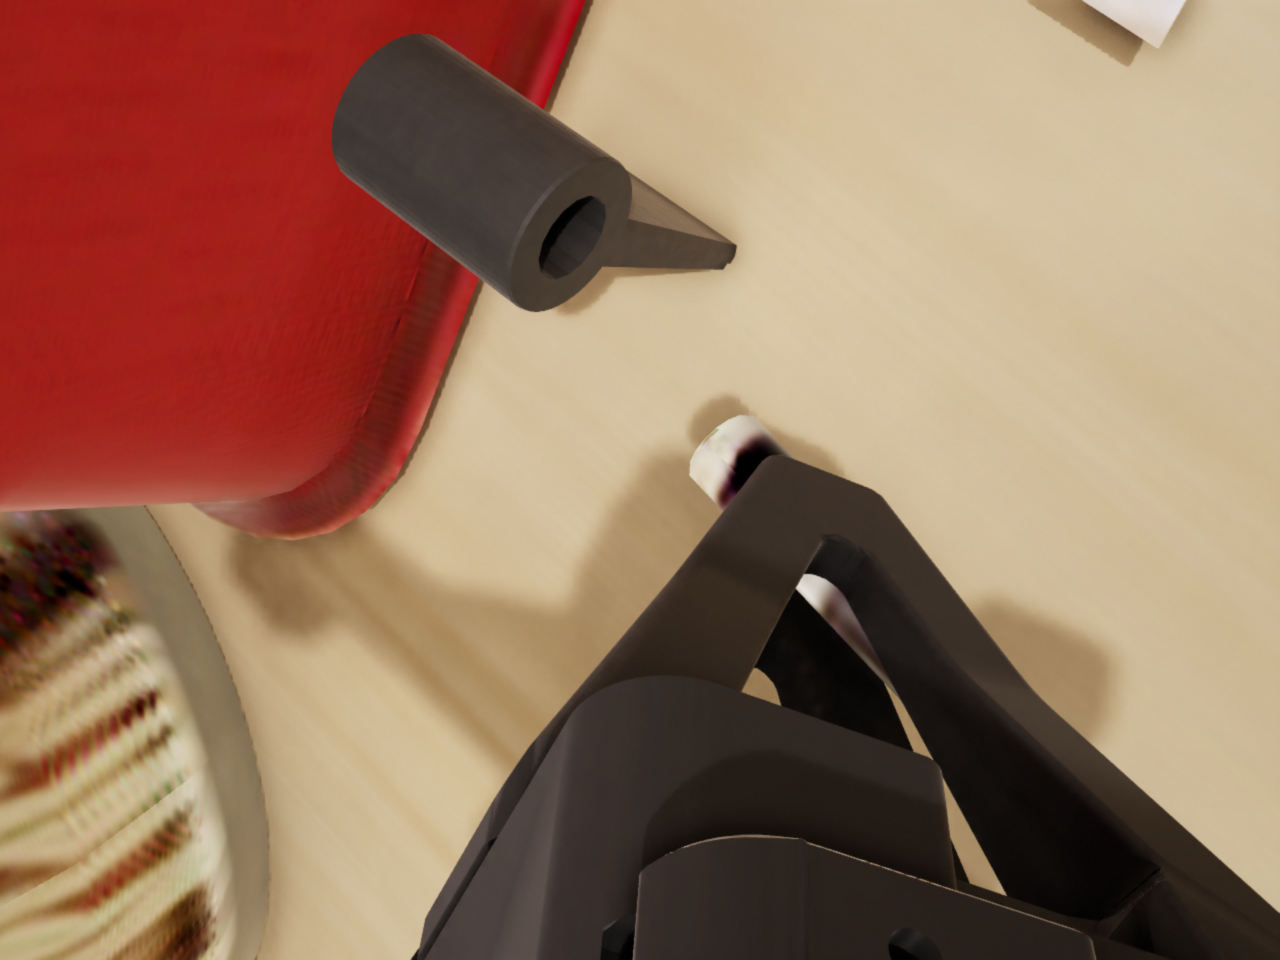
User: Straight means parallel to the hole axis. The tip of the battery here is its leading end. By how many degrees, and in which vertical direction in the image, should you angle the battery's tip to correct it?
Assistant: 8.2° down
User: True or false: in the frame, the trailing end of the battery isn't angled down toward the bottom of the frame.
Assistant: False
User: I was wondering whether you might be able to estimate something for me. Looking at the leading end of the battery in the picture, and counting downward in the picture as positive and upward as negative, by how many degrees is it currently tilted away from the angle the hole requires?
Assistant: -8.2°
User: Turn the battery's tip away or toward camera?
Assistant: toward
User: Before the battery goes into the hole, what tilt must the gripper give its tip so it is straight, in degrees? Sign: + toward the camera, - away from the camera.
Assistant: +2.7°
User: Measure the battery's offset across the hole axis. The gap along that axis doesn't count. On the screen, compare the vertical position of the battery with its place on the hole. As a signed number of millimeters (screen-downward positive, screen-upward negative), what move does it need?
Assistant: -9 mm
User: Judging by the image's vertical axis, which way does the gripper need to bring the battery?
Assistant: Up
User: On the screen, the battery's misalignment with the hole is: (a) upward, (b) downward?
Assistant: (b) downward
